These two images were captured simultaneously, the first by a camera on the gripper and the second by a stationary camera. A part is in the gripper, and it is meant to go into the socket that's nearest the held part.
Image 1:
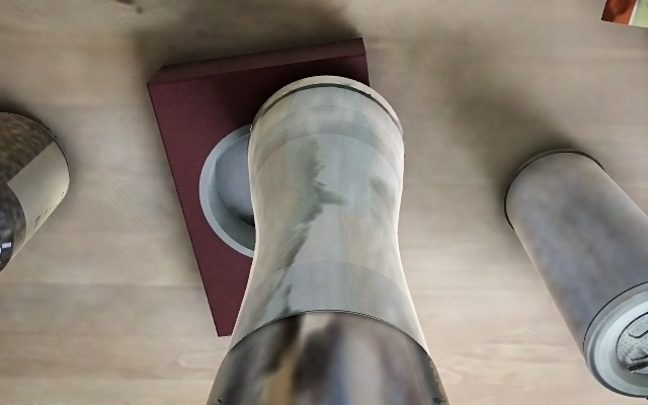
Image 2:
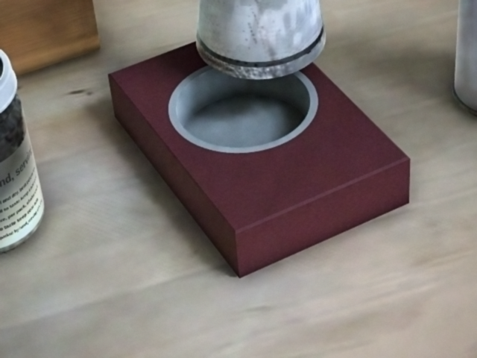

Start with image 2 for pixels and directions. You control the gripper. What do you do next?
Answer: Shift the part 10.9 mm left and 32.1 mm closer to the camera. Then slide it straight in.
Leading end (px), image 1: [326, 151]
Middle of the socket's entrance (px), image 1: [280, 195]
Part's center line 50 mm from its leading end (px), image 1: [326, 212]
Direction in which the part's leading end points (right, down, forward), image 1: [0.00, -0.48, 0.87]
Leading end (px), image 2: [260, 39]
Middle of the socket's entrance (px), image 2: [243, 103]
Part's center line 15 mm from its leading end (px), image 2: [259, 14]
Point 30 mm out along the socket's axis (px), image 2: [238, 53]
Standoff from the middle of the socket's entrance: 13.3 mm
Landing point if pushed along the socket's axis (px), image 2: [262, 60]
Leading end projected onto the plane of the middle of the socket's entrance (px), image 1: [326, 138]
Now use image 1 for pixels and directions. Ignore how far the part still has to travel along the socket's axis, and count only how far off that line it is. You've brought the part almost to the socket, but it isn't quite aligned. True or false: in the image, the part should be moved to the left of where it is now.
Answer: True
